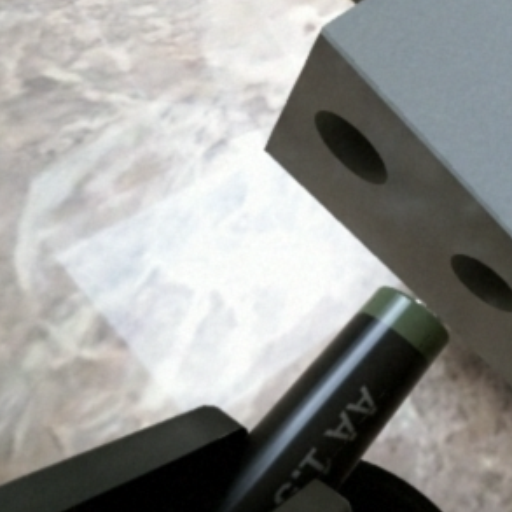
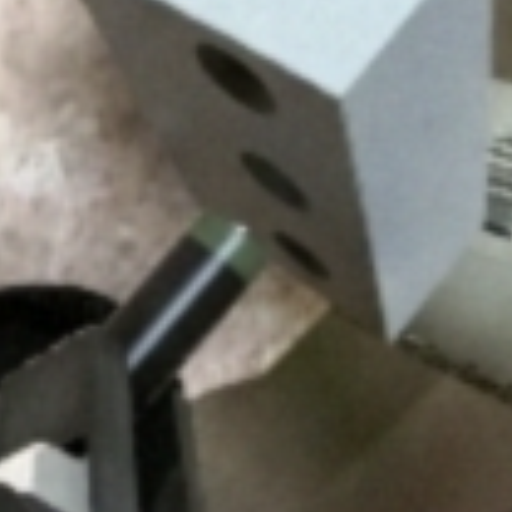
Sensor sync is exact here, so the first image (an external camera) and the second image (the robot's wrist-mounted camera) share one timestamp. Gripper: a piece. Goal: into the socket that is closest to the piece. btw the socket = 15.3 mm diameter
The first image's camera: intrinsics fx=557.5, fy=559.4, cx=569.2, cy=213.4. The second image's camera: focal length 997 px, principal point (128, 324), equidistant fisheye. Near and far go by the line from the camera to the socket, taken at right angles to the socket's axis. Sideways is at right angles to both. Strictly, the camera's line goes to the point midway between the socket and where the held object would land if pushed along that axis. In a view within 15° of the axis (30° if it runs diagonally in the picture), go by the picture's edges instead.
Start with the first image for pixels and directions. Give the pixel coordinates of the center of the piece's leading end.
(420, 307)

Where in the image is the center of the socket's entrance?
(483, 283)

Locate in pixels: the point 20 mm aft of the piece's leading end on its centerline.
(330, 417)

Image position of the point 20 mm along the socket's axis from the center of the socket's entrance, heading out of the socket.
(410, 374)

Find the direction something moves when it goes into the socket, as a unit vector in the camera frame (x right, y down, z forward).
[0.52, -0.67, 0.53]

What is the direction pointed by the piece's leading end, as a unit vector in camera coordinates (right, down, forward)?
[0.51, -0.70, 0.51]

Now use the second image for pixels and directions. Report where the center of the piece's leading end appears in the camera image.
(240, 229)

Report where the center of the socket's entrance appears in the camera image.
(274, 181)

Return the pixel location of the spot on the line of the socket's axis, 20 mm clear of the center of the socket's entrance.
(201, 268)

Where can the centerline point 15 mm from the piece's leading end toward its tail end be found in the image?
(181, 300)

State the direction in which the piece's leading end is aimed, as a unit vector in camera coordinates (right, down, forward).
[0.64, -0.77, 0.03]

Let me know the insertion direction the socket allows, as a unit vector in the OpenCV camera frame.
[0.64, -0.76, 0.07]

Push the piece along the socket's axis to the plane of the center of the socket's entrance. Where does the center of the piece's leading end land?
(286, 174)

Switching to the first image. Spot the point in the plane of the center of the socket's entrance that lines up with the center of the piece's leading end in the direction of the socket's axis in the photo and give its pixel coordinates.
(467, 253)

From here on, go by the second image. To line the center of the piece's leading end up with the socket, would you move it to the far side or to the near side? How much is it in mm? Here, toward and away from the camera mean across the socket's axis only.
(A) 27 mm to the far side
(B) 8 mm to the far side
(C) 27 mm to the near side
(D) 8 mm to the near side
B

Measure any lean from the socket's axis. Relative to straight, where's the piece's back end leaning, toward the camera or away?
It's leaning away from the camera.

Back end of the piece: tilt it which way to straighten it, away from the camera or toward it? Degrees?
Toward the camera, 2.0°

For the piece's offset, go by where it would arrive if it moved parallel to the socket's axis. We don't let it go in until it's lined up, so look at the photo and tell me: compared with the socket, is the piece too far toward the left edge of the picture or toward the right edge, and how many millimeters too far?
Toward the right edge, 1 mm
